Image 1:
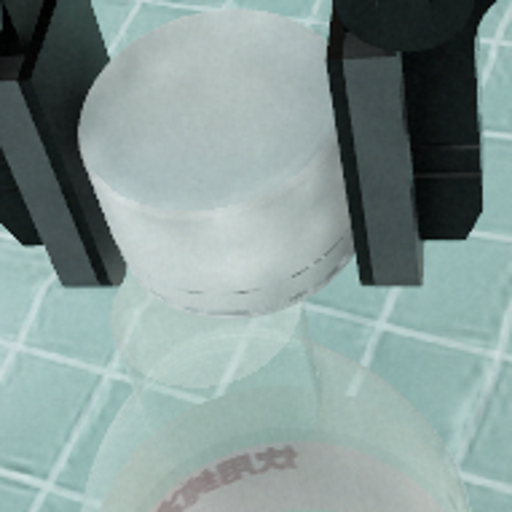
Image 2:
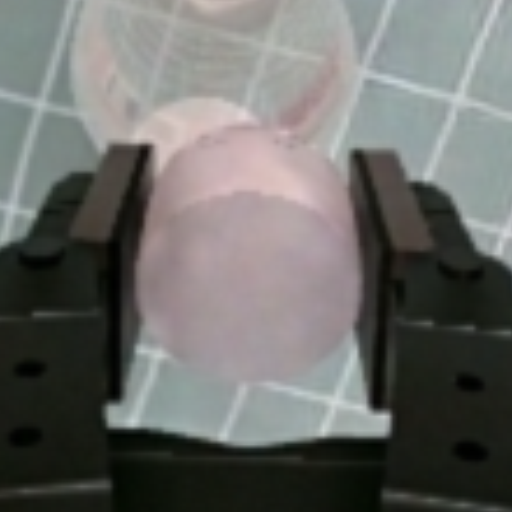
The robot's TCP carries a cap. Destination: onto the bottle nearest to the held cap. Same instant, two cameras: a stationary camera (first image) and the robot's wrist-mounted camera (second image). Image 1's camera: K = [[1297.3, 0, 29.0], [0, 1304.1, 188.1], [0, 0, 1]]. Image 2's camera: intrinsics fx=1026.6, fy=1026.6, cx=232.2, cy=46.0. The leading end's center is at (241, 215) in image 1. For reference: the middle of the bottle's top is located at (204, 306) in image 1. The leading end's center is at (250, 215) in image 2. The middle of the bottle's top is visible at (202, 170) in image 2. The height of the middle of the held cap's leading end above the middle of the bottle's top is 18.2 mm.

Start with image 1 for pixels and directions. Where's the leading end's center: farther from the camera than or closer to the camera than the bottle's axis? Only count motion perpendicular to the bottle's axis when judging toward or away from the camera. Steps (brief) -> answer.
Image 1: leading end at (241, 215), bottle at (204, 306)
Image 2: leading end at (250, 215), bottle at (202, 170)
Let g be the gap along the axis, d the offset away from image 1's camera, and s the offset to the right in image 1
s ≈ 7.7 mm
In image 1 it looks 9.5 mm out along the axis: 0.63 g + 0.77 d - 0.03 s = 9.5
In image 2 it looks 6.0 mm out along the axis: 0.39 g - 0.84 d - 0.37 s = 6.0
Solving: g = 18.1 mm, d = -2.1 mm
Answer: Closer
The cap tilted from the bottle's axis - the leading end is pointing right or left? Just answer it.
Right
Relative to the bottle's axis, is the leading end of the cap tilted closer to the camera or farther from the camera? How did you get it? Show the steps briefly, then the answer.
If it were straight, the cap would be seen about 43° from end-on
It's seen about 39° from end-on
Its back end leans 43 - 39 = 4° closer to the camera, so its leading end points farther from the camera
Answer: Farther
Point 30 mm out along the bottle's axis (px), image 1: (158, 152)
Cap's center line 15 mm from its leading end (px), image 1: (217, 136)
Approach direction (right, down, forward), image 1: [0.27, 0.67, 0.69]
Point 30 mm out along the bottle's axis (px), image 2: (193, 251)
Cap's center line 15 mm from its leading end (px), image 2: (248, 268)
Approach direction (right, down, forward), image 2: [0.01, -0.27, 0.96]
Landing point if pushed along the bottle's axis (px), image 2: (249, 169)
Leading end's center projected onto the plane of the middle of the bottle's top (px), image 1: (263, 305)
